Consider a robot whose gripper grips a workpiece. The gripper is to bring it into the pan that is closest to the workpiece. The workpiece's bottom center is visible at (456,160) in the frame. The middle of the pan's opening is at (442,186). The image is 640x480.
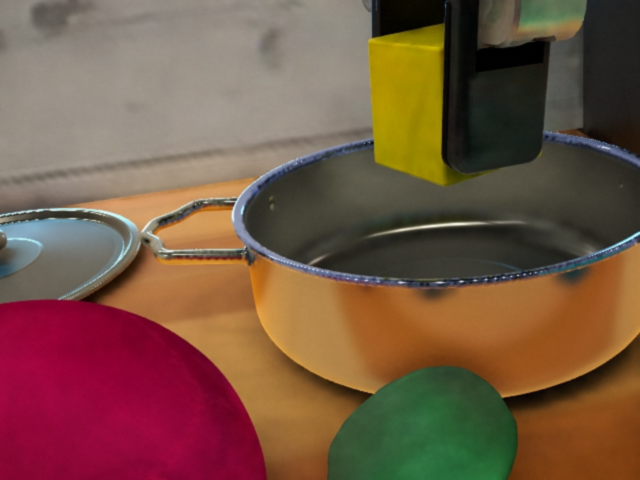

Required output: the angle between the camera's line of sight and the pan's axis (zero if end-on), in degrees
70 degrees
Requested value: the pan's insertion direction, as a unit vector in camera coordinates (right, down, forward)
[0.10, 0.92, 0.39]
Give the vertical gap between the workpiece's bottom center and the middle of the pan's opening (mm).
4 mm
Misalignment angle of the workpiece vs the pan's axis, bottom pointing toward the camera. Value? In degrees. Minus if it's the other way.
0
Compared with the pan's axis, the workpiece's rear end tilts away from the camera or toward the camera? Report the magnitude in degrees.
0 degrees
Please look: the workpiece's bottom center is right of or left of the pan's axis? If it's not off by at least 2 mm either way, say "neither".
Right
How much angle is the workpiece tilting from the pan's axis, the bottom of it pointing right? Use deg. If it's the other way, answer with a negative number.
+1
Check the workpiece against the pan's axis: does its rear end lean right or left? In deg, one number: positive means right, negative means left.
-1
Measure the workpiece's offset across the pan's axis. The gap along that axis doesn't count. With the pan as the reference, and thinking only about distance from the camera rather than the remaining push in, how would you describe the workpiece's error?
Further from the camera than the target
